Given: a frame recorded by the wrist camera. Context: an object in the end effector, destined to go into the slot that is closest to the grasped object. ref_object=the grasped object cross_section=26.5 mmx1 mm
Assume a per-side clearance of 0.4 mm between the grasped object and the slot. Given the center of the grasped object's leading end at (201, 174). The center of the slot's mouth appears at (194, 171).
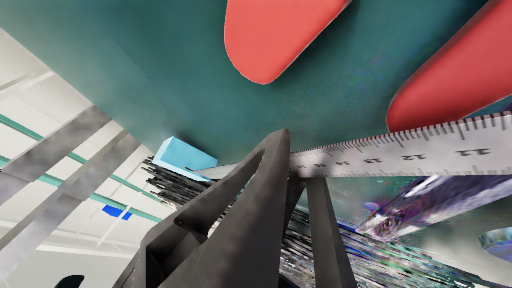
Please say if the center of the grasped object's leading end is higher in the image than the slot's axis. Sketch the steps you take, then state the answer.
Leading end at (201, 174), slot at (194, 171)
Gap along the axis ≈ 4.3 mm
Pushed straight in, it lands at (200, 174)
Its miss has a component of 3.5 px down in the image
Scale that way ≈ 0.73 px/mm
Offset = 3.5 / 0.73 = 4.8 mm
Answer: no

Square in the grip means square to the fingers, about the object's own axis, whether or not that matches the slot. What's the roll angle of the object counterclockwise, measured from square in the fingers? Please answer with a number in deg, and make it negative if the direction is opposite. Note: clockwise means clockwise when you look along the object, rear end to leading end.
9

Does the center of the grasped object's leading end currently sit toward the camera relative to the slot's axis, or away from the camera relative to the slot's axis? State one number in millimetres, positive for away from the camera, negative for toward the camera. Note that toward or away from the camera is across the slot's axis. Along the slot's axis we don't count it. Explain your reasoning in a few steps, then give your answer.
Leading end at (201, 174), slot at (194, 171)
Gap along the axis ≈ 4.3 mm
Pushed straight in, it lands at (200, 174)
Its miss has a component of 5.8 px away from the camera
Scale that way ≈ 0.7 px/mm
Offset = 5.8 / 0.7 = 8.3 mm
Answer: 8.3

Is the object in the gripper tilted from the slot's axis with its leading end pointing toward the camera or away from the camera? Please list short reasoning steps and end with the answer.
If it were straight, the object would be seen about 26° from end-on
It's seen about 16° from end-on
Its rear end leans 26 - 16 = 10° toward the camera, so its leading end points away from the camera
Answer: away

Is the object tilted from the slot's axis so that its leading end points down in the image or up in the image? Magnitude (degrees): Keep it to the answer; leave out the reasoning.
down, 1°

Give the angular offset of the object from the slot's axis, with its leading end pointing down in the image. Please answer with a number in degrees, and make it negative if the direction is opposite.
1

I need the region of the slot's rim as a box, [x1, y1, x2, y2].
[184, 166, 203, 175]

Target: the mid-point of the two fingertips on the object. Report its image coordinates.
(296, 147)

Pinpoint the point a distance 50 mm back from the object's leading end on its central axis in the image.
(214, 173)

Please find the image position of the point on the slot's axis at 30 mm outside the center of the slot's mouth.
(204, 171)

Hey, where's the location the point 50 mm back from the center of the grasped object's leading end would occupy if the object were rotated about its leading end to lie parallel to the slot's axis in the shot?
(221, 174)
